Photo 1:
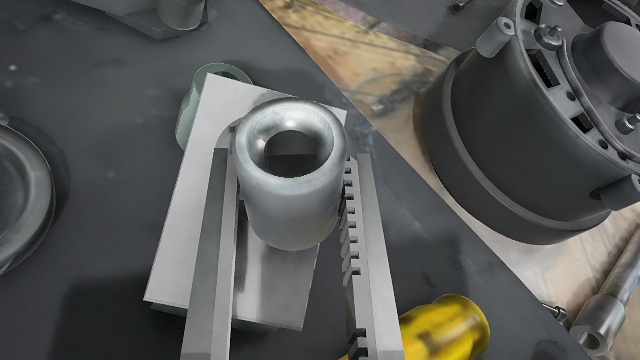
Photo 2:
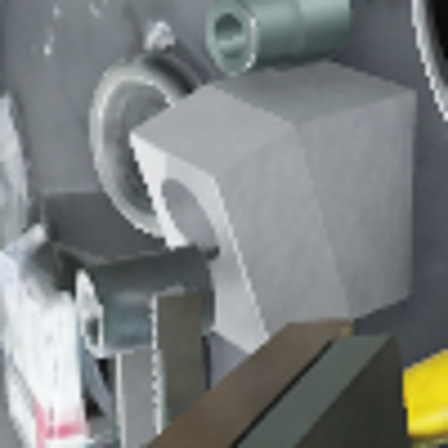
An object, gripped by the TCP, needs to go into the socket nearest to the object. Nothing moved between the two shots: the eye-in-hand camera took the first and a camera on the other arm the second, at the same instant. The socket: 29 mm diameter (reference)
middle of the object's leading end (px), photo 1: (293, 207)
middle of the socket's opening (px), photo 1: (260, 158)
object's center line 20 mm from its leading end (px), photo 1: (291, 172)
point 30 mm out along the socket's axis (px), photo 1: (270, 132)
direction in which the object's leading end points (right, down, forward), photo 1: [-0.03, 0.50, 0.86]
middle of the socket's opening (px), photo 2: (189, 219)
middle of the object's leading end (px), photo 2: (199, 288)
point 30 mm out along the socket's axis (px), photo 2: (109, 273)
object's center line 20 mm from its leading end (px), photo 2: (136, 302)
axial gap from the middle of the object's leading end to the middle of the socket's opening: 10 mm
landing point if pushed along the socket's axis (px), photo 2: (225, 270)
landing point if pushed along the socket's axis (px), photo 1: (288, 211)
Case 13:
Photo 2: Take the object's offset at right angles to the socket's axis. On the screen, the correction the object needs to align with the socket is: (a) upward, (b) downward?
(a) upward
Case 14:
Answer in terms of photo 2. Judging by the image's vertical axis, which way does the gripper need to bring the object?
Up
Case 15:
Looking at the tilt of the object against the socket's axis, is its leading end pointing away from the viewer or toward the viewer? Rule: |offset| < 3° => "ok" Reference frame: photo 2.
ok
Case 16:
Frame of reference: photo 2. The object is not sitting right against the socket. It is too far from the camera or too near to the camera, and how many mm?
Too near to the camera, by 2 mm.
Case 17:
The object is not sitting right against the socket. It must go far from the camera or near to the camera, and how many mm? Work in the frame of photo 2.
Far from the camera, by 2 mm.
